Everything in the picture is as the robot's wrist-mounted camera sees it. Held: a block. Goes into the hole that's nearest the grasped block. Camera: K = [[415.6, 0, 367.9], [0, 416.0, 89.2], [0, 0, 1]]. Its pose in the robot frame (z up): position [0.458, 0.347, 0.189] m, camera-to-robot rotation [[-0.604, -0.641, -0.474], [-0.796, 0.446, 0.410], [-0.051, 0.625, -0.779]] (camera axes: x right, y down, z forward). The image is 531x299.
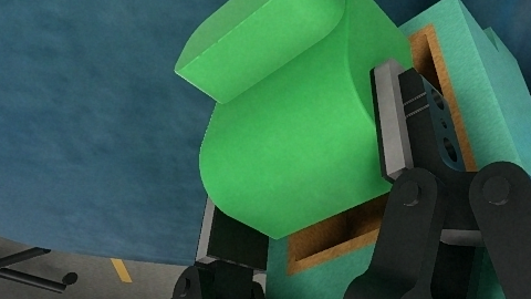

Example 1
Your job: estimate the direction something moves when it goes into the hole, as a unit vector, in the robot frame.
[-0.98, 0.00, -0.21]

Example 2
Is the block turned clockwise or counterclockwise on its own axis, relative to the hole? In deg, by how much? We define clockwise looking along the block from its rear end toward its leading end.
clockwise, 1 deg

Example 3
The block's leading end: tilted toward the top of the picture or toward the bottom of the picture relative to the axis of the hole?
down

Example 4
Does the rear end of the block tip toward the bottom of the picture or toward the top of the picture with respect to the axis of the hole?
up

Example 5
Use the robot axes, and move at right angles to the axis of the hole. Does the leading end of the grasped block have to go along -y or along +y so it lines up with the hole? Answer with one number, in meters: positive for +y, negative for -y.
-0.0047

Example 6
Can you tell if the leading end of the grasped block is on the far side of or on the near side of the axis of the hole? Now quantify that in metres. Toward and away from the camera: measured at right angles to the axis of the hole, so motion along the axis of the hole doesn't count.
far side, 0.0053 m

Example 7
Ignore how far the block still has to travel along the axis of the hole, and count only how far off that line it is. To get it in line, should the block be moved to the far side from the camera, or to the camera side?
To the camera side, 5.3 mm.

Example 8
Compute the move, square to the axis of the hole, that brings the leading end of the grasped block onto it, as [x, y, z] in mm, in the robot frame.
[-0.7, -4.7, 3.0]

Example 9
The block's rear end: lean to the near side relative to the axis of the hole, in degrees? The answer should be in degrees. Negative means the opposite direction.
-5

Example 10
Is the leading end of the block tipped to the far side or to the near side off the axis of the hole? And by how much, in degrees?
near side, 5 deg

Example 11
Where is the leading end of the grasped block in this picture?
(346, 134)

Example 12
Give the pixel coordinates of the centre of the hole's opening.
(364, 141)

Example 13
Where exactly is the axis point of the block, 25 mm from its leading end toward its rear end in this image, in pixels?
(299, 96)

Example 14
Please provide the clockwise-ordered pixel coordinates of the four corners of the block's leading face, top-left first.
(295, 109), (410, 40), (428, 174), (275, 240)

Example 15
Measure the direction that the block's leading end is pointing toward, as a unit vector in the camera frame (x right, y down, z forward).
[0.61, 0.57, 0.55]

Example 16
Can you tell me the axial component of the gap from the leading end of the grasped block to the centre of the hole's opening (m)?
0.0043 m

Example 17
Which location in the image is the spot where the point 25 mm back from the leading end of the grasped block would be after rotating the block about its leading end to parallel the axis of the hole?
(299, 102)

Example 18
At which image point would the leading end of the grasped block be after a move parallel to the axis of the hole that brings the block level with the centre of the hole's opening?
(354, 139)

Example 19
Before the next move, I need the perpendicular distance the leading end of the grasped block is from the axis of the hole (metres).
0.0056 m
